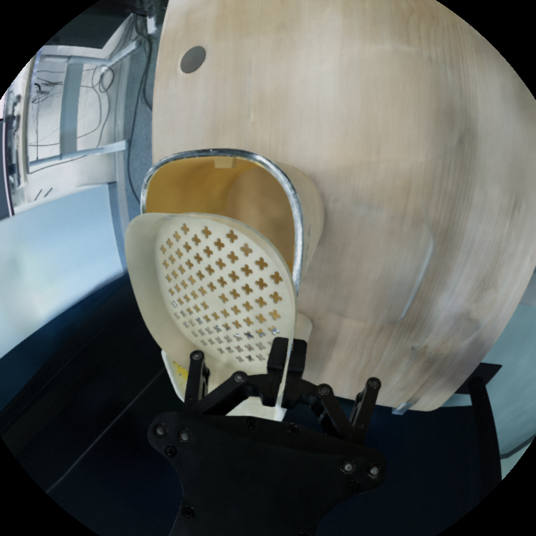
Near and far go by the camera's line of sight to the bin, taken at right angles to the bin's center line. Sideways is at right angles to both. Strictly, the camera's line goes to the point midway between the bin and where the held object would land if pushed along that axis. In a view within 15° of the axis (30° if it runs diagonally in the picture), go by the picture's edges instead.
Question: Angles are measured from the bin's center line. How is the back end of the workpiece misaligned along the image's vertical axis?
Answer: Tilted up

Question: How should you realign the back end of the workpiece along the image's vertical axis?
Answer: Tilt it down

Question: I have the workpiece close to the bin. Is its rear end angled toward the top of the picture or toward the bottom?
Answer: Top

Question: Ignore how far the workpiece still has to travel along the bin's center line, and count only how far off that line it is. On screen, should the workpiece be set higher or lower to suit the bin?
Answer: higher

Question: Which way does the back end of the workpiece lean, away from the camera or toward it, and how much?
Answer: Away from the camera, 2 degrees.
